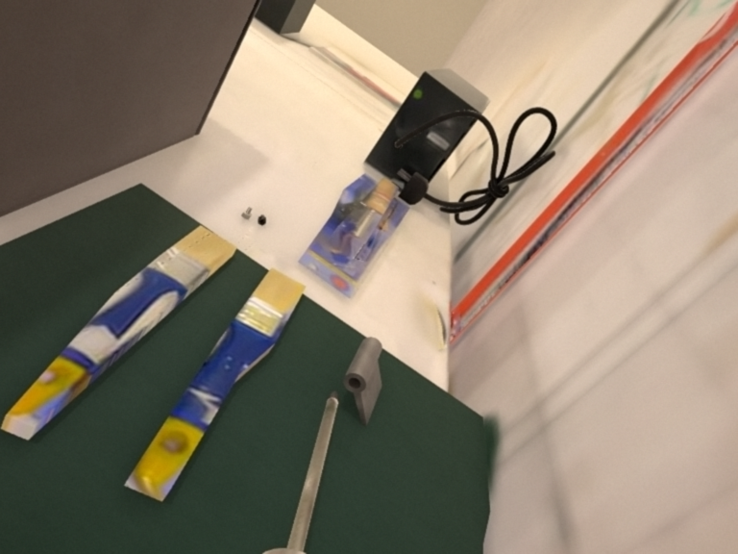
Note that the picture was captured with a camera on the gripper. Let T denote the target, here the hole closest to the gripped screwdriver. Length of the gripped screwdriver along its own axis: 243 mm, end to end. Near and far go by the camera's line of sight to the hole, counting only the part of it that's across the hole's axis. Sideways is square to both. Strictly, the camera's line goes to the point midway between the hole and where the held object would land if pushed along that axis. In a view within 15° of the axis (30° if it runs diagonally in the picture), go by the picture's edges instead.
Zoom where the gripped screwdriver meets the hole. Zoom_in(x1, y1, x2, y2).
zoom_in(280, 350, 380, 450)
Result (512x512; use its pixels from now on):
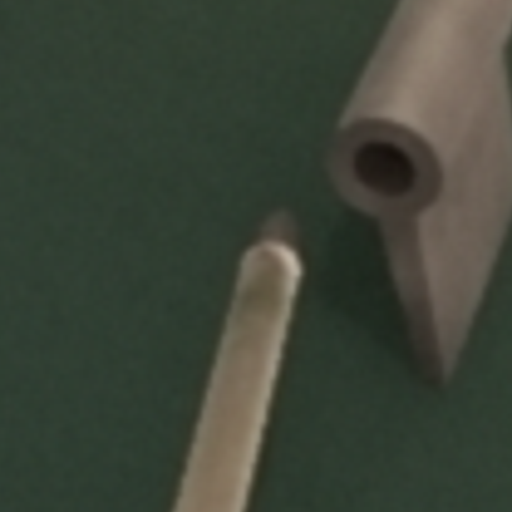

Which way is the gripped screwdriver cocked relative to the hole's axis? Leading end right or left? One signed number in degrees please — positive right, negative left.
-7.8

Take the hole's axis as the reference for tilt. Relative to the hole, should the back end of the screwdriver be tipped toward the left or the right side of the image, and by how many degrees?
Toward the left side, 7.8 degrees

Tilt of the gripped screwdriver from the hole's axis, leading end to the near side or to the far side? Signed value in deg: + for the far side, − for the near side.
7.8

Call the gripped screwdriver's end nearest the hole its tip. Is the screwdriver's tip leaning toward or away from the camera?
It's leaning away from the camera.
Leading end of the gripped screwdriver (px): (283, 216)
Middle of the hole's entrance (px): (384, 168)
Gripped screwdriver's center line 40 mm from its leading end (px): (230, 441)
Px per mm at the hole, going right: 8.6
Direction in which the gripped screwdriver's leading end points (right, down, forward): [0.06, -0.33, 0.94]
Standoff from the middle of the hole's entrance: 18 mm
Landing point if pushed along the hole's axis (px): (329, 128)
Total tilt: 11.0°
